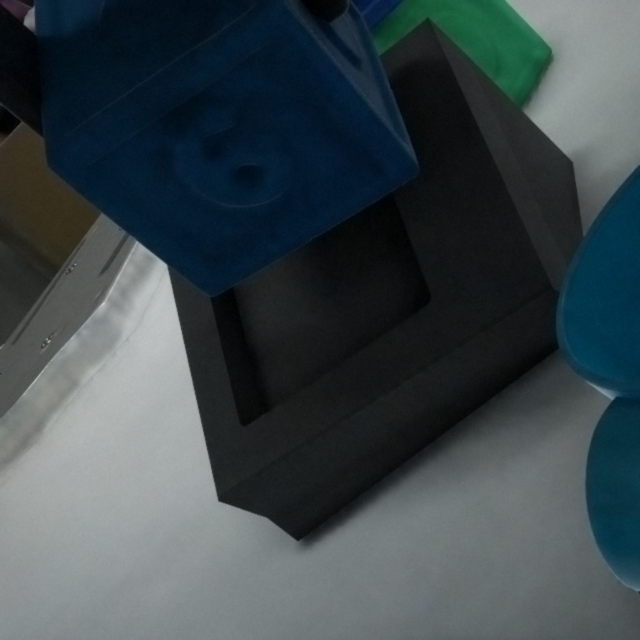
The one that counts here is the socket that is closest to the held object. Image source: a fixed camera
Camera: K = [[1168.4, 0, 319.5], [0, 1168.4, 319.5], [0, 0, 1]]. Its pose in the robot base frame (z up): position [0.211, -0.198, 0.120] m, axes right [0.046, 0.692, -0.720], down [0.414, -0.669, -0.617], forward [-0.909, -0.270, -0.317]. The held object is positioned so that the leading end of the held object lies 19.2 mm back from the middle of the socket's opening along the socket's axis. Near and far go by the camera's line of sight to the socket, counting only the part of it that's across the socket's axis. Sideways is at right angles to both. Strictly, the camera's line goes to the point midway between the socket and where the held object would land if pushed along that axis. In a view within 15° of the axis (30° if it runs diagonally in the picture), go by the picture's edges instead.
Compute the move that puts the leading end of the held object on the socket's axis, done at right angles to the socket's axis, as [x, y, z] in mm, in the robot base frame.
[9.3, -18.8, -5.1]
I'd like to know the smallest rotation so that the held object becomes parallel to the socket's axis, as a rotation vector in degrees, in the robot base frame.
[7, 2, -4]
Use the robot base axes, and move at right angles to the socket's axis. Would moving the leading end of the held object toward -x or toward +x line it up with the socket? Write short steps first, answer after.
Move toward the bottom of the picture ≈ 21.1 mm, along [0.26, -0.95, -0.14]
Move further from the camera ≈ -4.5 mm, along [-0.84, -0.30, 0.46]
x: 21.1 × 0.26 + -4.5 × -0.84 = 9.3 mm
Answer: +x
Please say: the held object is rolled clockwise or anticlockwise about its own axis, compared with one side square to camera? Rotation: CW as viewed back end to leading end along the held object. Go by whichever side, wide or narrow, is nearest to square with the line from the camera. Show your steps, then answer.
Across its leading end, its midline runs from (194, 216) to (394, 91)
Square to the camera, that would run from (205, 241) to (378, 69)
So it's rolled about 20° clockwise
Answer: Clockwise
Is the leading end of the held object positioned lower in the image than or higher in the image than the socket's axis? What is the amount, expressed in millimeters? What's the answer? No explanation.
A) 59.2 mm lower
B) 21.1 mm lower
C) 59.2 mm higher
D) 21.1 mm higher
D
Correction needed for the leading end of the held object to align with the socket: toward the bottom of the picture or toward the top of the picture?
Down
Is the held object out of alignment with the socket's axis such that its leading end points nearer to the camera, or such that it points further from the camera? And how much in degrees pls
0°
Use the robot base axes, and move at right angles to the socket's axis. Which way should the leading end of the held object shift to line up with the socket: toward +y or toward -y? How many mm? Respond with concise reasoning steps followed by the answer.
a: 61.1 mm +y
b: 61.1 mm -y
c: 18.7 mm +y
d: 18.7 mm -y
Move toward the bottom of the picture ≈ 21.1 mm, along [0.26, -0.95, -0.14]
Move further from the camera ≈ -4.5 mm, along [-0.84, -0.30, 0.46]
y: 21.1 × -0.95 + -4.5 × -0.3 = -18.7 mm
Answer: d
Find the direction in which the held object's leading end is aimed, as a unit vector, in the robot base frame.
[-0.44, -0.14, -0.89]
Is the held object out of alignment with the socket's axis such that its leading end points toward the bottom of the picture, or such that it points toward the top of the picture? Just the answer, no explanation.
Down
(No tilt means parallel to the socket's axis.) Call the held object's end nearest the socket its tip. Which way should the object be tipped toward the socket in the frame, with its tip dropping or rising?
rising
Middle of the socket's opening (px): (304, 273)
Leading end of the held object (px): (291, 156)
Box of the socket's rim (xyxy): [198, 122, 433, 429]
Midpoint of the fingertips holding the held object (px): (223, 81)
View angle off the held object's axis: 50°
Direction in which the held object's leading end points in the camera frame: [0.52, 0.45, 0.72]
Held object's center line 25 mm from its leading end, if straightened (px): (217, 103)
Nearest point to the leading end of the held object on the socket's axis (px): (251, 241)
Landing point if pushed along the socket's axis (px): (341, 191)
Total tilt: 8°
